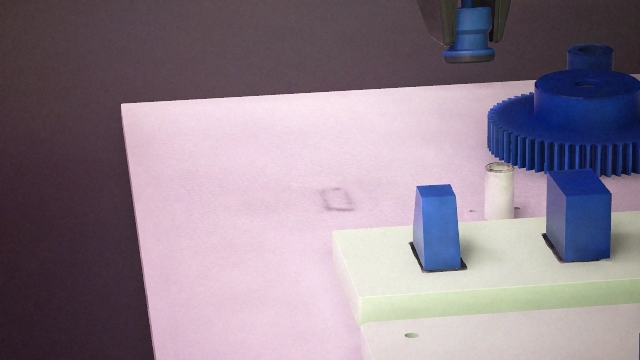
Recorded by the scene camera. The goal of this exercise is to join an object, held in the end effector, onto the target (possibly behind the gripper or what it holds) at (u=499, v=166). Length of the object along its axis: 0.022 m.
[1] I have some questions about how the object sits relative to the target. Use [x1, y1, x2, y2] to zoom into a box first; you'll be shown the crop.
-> [320, 0, 620, 300]
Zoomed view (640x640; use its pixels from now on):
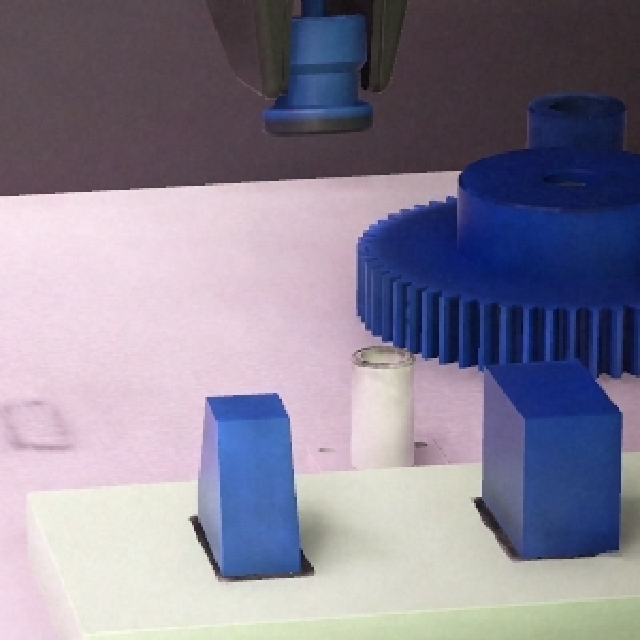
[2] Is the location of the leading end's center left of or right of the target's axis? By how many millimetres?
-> left, 8.5 mm
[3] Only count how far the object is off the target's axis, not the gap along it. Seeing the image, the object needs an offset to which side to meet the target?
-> The right
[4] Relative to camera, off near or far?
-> Near
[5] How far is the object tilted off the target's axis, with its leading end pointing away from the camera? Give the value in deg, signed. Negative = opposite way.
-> -13
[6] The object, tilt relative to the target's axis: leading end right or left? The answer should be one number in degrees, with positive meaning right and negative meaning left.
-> 3
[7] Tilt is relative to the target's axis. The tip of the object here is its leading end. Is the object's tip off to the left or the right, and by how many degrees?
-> The right, 3°
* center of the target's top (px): (383, 355)
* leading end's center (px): (318, 132)
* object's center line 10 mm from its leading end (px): (315, 54)
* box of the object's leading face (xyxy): [263, 128, 374, 135]
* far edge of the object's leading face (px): (319, 129)
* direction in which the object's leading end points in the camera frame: [0.05, 0.99, 0.10]
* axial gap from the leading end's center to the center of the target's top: 31.1 mm
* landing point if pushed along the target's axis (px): (318, 360)
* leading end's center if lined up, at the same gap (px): (384, 127)
